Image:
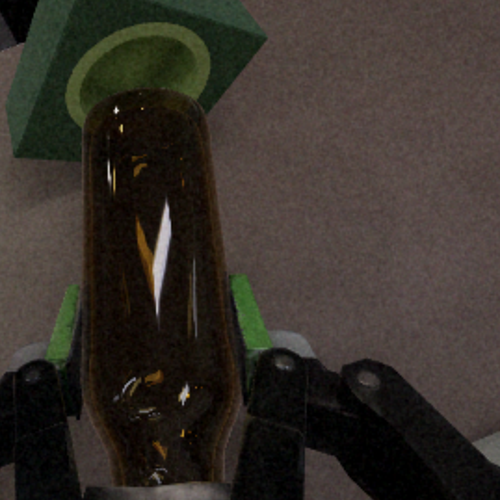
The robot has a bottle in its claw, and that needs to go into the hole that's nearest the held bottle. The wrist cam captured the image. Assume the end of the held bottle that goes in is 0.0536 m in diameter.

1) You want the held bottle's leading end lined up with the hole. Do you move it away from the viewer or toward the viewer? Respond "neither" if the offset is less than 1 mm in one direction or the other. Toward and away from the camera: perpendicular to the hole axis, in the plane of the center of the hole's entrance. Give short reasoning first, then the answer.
Leading end at (144, 116), hole at (140, 88)
Gap along the axis ≈ 14.2 mm
Pushed straight in, it lands at (134, 94)
Its miss has a component of 2.9 px away from the viewer
Scale that way ≈ 1.54 px/mm
Offset = 2.9 / 1.54 = 1.9 mm
Final answer: toward
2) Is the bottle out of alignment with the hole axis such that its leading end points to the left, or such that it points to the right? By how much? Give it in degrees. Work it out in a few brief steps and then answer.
Leading end at (144, 116)
50 mm back along its center line: (151, 231)
If it were straight, that would be at (186, 216)
The difference has a component of 39.1 px to the left
At about 2.69 px/mm, that's 39.1 / 2.69 = 14.5 mm
Its back end leans asin(14.5 / 50) = 17° that way, so its leading end points to the right
Final answer: 17° right
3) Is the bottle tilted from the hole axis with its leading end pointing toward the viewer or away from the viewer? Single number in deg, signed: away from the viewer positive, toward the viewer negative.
-7
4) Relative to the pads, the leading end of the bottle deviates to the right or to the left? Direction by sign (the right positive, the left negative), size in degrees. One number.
0
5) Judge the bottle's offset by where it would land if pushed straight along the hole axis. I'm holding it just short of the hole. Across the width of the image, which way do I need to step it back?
To the right.
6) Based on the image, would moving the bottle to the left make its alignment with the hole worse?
Yes
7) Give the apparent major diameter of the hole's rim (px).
124
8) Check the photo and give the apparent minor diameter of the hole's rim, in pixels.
86
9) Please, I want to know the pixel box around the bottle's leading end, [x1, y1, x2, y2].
[88, 84, 200, 141]
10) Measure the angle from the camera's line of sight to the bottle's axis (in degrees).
60
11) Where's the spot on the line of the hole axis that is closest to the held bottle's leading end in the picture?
(150, 111)
